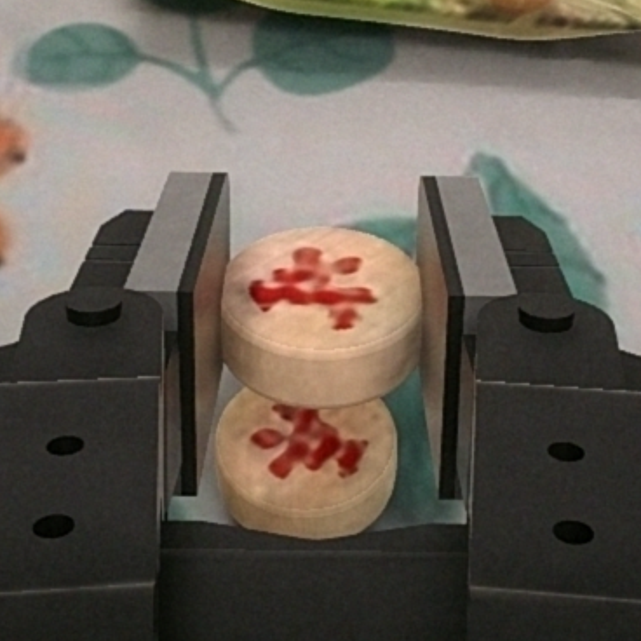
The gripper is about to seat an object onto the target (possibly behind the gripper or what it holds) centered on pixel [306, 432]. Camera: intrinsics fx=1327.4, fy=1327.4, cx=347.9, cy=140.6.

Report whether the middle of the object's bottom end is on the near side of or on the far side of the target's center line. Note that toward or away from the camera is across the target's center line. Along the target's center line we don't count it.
near side
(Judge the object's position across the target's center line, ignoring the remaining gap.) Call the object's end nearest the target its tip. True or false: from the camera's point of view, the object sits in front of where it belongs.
True
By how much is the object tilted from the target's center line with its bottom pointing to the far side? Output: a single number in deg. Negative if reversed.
-9
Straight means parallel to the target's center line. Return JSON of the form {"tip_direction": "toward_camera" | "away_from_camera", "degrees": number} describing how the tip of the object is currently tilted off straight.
{"tip_direction": "toward_camera", "degrees": 9}
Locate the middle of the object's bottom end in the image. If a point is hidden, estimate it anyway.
(321, 345)
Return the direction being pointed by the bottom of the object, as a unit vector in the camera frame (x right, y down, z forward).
[-0.02, 0.86, 0.51]
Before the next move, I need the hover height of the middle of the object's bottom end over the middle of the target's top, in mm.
23.8
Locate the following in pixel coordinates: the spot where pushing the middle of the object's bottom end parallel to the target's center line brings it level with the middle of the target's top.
(321, 466)
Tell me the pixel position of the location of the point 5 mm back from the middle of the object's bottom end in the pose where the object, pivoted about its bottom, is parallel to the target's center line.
(321, 316)
